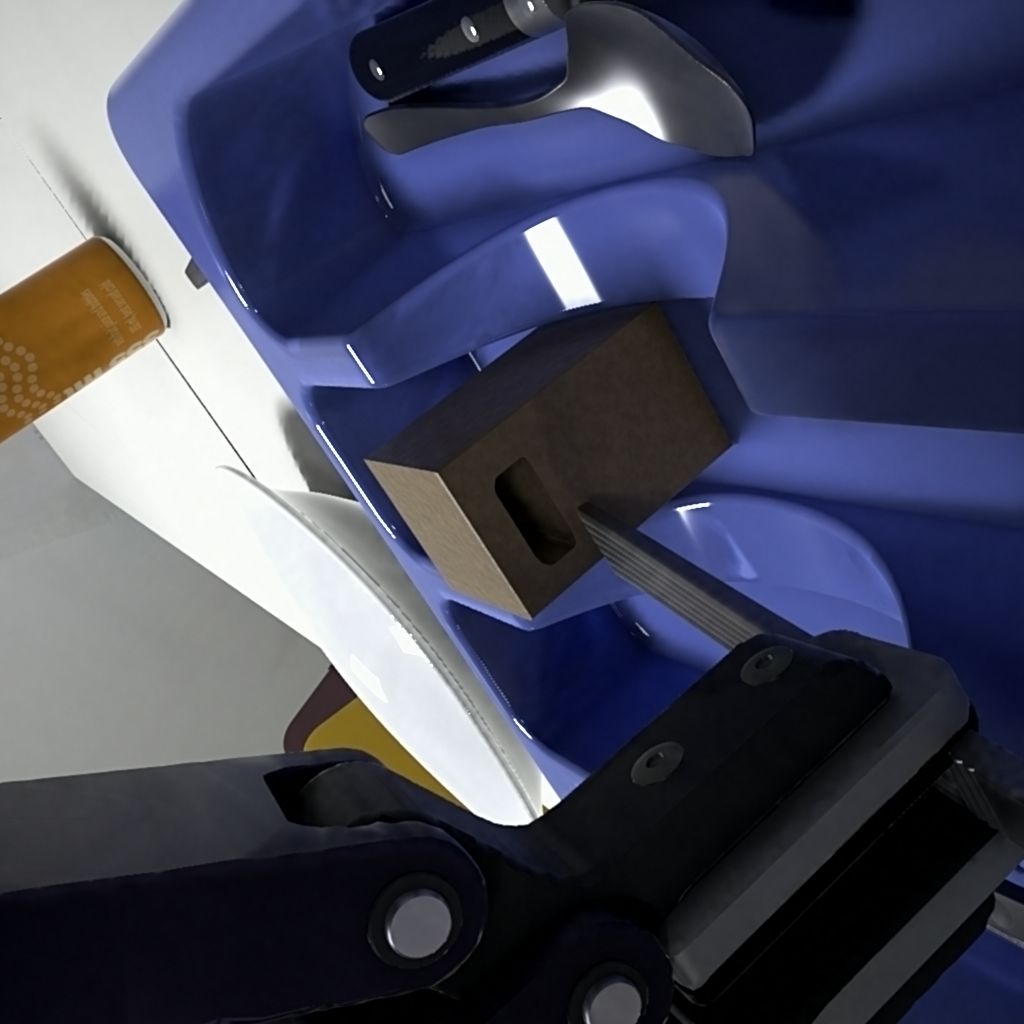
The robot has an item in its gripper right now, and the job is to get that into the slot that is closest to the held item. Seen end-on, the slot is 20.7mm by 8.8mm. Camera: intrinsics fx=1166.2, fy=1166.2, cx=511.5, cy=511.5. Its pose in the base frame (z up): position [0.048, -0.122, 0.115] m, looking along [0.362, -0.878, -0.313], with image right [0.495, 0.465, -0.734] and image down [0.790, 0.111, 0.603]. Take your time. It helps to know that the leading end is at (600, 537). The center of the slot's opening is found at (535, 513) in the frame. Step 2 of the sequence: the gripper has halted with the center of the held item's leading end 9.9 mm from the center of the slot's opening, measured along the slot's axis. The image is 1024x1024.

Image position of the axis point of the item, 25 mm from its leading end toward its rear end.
(648, 568)

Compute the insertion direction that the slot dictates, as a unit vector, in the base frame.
[0.01, -1.00, 0.00]

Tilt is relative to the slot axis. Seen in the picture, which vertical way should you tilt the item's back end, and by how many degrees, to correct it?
Up, 7°

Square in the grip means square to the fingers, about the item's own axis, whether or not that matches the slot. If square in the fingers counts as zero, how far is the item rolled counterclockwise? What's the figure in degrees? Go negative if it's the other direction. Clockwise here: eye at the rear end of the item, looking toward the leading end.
-1

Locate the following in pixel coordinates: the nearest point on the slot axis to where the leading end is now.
(561, 519)

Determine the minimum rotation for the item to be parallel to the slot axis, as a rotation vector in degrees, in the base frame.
[-13, 0, -5]

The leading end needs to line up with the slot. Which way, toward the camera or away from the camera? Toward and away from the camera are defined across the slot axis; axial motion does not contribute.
Toward

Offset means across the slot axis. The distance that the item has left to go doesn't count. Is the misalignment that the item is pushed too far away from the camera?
Yes

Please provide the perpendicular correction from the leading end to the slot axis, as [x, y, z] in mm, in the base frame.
[-7.6, -0.1, 4.5]

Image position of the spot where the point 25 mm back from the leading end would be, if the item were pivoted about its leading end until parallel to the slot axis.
(682, 556)

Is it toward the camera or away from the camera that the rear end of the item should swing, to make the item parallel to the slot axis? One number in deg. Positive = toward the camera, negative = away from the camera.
-12

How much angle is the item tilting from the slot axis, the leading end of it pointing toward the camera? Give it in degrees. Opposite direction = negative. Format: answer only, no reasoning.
-12

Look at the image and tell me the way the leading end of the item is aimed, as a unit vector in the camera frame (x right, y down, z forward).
[-0.24, -0.18, 0.96]

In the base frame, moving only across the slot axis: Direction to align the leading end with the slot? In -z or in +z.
+z

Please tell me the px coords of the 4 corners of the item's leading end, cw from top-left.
(572, 508), (585, 499), (627, 566), (614, 575)

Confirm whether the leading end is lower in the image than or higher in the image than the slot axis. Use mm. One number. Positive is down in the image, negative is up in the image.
2
